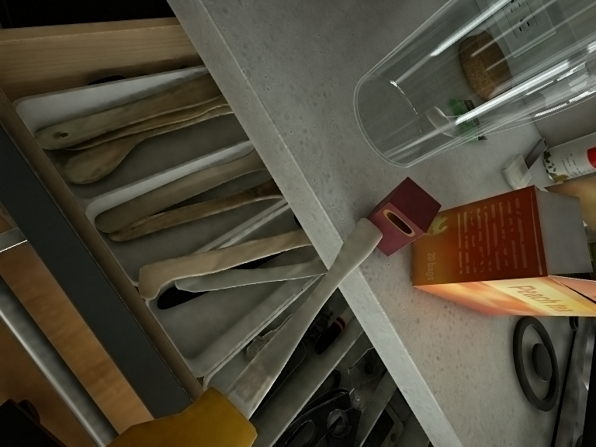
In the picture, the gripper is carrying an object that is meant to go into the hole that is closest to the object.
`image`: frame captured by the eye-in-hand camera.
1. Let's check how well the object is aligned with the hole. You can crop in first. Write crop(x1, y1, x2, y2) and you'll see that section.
crop(310, 190, 430, 310)
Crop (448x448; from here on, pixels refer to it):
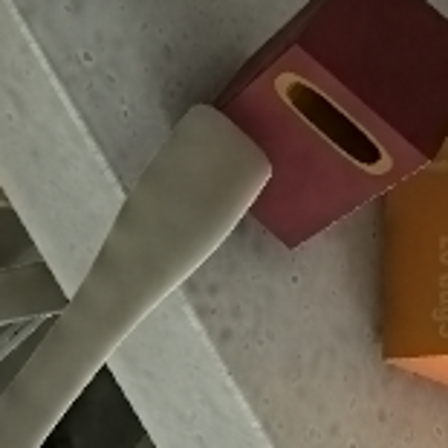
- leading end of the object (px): (235, 134)
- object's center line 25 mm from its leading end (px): (186, 200)
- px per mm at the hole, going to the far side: 3.6
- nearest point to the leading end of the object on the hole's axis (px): (321, 140)
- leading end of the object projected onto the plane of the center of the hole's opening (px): (247, 119)
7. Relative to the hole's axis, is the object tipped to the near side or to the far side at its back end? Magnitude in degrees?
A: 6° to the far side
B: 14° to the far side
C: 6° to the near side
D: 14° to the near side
C
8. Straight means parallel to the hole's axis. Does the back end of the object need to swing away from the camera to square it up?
Yes
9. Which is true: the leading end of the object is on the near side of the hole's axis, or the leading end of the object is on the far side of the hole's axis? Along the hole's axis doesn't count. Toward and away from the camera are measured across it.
far side
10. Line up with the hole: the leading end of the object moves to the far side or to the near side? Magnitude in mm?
near side, 12.9 mm
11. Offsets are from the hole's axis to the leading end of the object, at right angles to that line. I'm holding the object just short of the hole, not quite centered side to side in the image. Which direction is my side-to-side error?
Leftward.
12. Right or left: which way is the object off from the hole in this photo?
It's off to the left.
